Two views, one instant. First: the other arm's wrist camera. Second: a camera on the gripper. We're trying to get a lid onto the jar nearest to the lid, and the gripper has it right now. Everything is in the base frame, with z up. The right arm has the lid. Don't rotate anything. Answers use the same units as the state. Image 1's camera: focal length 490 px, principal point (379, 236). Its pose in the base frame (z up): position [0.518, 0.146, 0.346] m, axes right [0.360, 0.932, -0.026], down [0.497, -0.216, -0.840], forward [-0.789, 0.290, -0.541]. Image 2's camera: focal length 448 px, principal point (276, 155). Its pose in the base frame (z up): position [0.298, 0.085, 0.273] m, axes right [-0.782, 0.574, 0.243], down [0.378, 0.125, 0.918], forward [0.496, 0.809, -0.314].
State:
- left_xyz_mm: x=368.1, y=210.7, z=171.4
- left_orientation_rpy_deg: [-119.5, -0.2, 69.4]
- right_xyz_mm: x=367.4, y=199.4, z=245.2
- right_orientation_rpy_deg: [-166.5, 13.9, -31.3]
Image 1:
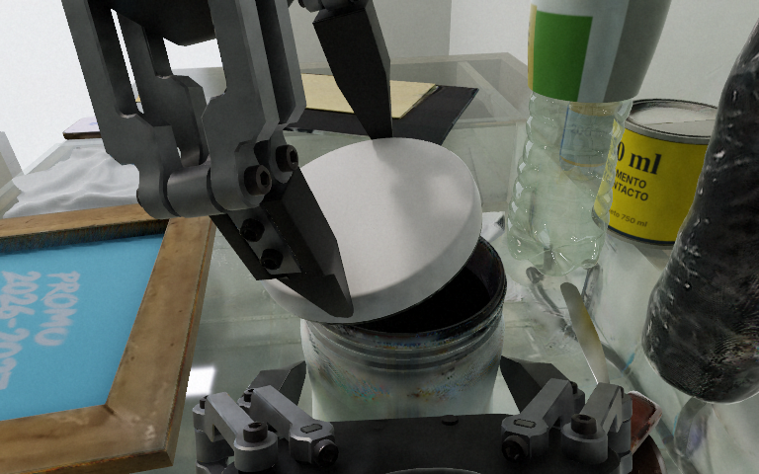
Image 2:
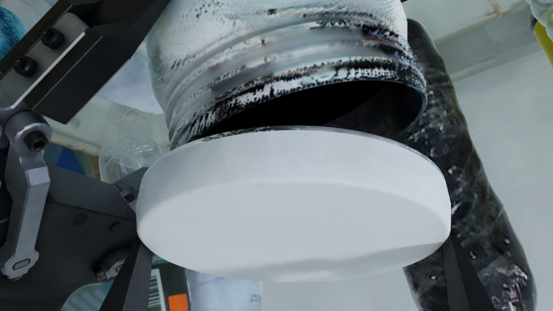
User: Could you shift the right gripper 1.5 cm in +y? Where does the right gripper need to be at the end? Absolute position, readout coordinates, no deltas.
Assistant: x=367.4, y=214.4, z=245.2
